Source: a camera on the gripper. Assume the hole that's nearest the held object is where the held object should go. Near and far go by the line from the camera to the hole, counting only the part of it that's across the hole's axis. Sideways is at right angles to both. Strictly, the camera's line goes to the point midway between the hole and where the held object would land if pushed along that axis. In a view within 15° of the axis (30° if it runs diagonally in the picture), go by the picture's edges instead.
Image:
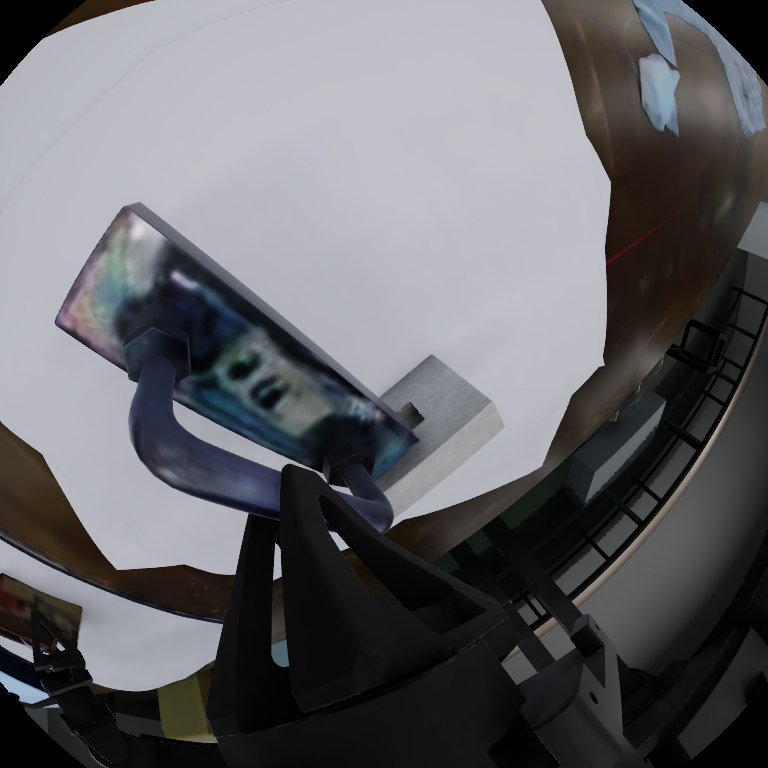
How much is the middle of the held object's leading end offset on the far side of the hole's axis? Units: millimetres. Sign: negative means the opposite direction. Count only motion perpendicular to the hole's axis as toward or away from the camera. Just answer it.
-18.3

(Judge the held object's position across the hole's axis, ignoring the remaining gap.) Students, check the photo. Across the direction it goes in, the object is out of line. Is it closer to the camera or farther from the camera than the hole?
Closer

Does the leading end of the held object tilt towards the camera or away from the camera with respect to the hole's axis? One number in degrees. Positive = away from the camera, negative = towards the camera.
5.9

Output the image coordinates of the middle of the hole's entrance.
(389, 433)

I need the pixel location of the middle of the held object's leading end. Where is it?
(385, 455)

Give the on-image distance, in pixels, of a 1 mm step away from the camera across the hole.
1.0

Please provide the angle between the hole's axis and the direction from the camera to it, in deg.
46.4

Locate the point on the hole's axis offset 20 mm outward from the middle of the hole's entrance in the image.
(374, 417)

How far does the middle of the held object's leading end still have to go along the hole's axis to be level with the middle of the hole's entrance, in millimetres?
5.3 mm

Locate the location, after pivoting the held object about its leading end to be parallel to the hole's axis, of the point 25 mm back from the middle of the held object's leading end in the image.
(364, 435)

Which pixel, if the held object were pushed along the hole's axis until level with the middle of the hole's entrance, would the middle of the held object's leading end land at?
(389, 459)

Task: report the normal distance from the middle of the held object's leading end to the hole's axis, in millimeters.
22.0
